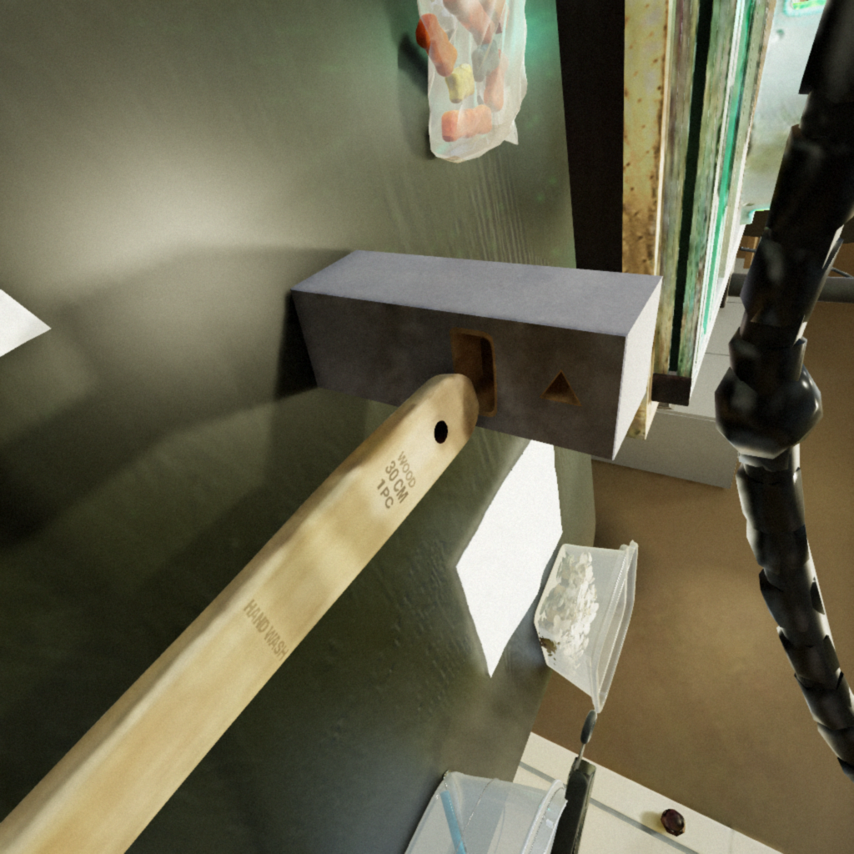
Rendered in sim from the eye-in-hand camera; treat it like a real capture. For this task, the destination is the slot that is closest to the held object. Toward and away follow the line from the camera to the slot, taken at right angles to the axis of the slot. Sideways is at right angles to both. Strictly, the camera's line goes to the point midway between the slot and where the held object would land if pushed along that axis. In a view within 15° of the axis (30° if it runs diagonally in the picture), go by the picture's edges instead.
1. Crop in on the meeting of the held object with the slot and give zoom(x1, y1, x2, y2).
zoom(210, 280, 530, 600)
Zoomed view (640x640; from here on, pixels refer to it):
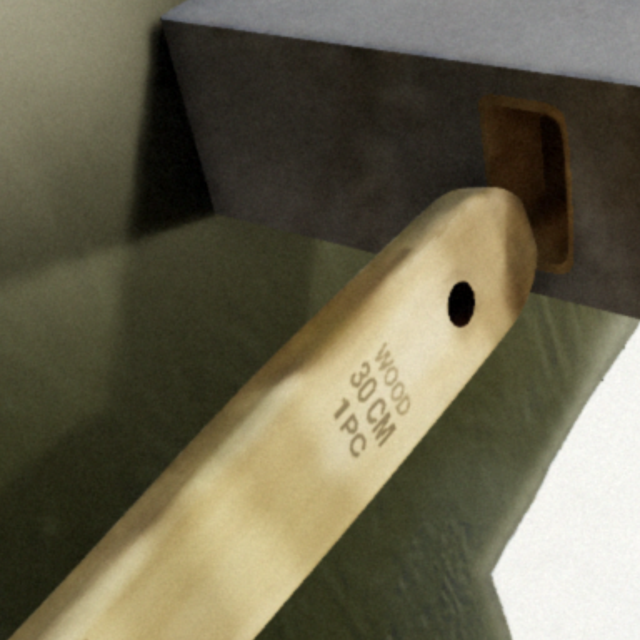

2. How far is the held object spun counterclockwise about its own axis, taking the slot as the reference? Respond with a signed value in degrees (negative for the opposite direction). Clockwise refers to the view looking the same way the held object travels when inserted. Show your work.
Across its leading end, its midline runs from (501, 189) to (522, 252)
Matched to the slot, that would run from (509, 190) to (515, 251)
So it's rolled about 13° counterclockwise
So: 13

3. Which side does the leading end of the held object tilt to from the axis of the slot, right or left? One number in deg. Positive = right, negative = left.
-1

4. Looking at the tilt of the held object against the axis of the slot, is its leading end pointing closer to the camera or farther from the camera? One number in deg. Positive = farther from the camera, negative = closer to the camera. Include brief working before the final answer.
Leading end at (512, 221)
50 mm back along its center line: (327, 437)
If it were straight, that would be at (324, 431)
The difference has a component of 1.9 px farther from the camera
At about 4.31 px/mm, that's 1.9 / 4.31 = 0.4 mm
Its tail end leans asin(0.4 / 50) = 0° that way
So: 0

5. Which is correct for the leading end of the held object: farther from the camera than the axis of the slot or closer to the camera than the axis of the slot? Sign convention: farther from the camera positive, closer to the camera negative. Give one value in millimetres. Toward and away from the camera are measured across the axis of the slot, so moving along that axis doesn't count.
2.7
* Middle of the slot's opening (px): (528, 188)
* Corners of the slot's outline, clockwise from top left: (483, 103), (562, 116), (570, 268), (498, 251)
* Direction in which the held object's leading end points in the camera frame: [0.50, -0.57, 0.65]
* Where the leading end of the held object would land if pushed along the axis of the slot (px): (527, 204)
